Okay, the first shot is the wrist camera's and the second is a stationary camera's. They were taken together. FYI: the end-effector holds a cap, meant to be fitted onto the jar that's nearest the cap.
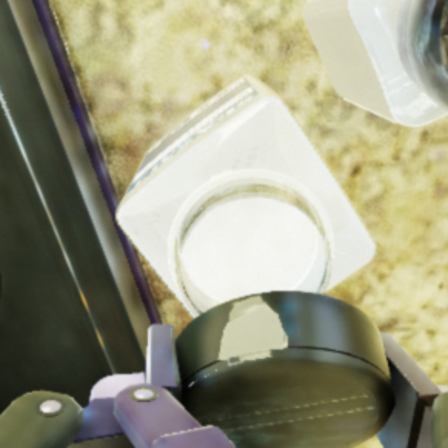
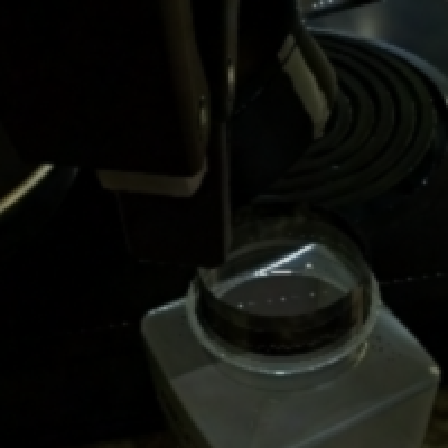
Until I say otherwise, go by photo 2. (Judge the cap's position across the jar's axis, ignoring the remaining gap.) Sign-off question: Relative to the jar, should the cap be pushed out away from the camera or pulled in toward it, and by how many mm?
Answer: Out away from the camera, 1.8 mm
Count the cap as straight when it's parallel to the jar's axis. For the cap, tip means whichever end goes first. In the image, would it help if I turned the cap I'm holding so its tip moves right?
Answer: No
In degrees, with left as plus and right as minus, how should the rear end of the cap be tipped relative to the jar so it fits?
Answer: -27°
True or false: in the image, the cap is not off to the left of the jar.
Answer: False
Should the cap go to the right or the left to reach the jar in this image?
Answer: The right
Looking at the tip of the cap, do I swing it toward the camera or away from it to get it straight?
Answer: Away
